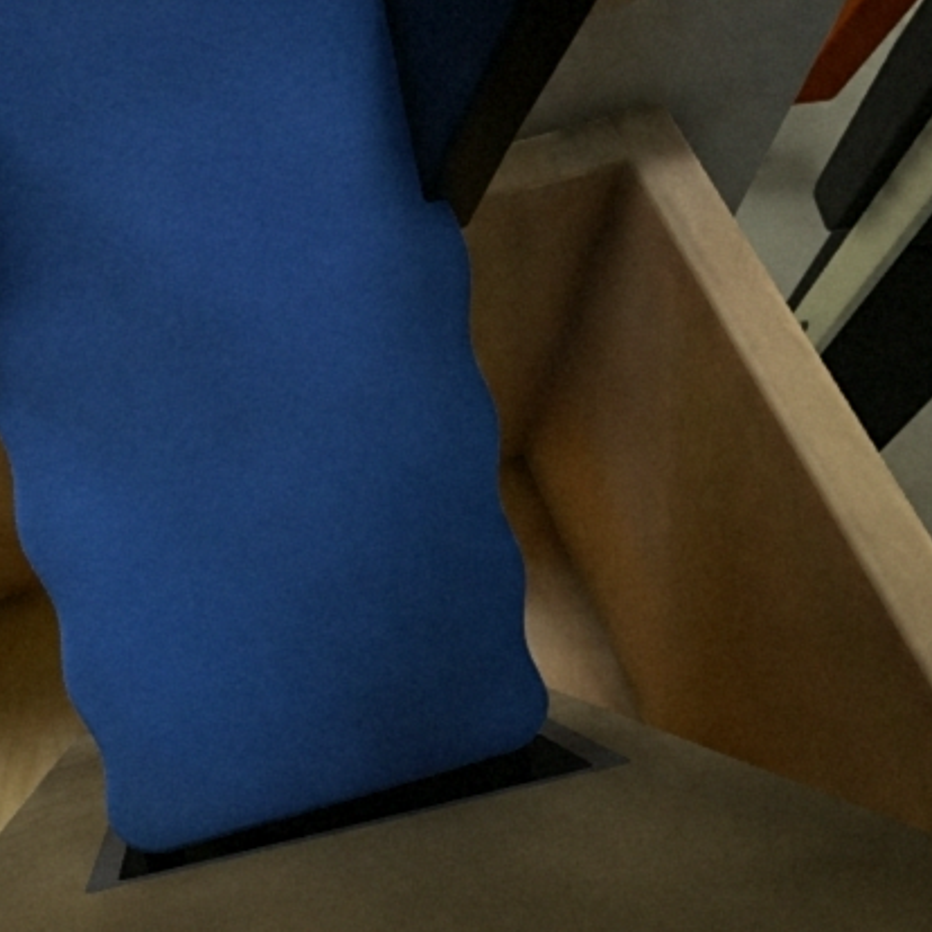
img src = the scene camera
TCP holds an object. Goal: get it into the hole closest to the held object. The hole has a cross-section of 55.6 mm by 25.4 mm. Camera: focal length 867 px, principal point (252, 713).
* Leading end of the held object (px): (325, 780)
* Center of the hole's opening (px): (340, 793)
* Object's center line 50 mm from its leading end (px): (221, 366)
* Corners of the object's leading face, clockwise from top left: (138, 807), (473, 711), (545, 748), (138, 867)
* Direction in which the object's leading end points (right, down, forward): [0.25, 0.94, 0.22]
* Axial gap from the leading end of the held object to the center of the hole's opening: 2.2 mm
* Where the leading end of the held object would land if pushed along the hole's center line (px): (329, 797)
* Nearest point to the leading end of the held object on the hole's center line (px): (336, 777)

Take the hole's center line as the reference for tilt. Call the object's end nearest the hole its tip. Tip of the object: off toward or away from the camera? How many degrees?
Away, 3°

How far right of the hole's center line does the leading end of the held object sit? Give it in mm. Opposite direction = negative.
-1.5

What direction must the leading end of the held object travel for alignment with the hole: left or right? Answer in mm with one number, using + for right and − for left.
1.5

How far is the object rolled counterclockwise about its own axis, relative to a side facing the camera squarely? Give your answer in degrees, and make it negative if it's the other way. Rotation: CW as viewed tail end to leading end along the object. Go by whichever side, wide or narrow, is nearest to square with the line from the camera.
8

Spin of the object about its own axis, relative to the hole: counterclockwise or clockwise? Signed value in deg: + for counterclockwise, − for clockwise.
4

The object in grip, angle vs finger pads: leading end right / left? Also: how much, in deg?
Left, 1°

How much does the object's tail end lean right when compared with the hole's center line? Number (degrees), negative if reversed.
-1
